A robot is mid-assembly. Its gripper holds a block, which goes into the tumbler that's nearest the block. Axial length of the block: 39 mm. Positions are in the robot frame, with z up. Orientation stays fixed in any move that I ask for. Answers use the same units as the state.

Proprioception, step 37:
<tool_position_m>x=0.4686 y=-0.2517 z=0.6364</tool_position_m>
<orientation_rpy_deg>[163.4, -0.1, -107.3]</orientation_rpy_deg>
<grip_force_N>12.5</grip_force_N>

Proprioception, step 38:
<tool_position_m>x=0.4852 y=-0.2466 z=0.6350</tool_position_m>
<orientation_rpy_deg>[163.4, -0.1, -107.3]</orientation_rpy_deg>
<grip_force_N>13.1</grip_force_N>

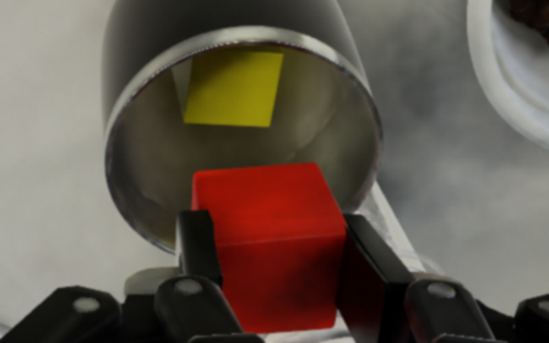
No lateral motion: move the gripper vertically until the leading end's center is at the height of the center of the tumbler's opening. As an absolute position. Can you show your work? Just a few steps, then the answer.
Now at x=0.4852 y=-0.2466 z=0.6350
Move by x=0.0000 y=0.0000 z=-0.0047
x: 0.4852 + 0.0000 = 0.4852
y: -0.2466 + 0.0000 = -0.2466
z: 0.6350 - 0.0047 = 0.6303
So: x=0.4852 y=-0.2466 z=0.6303
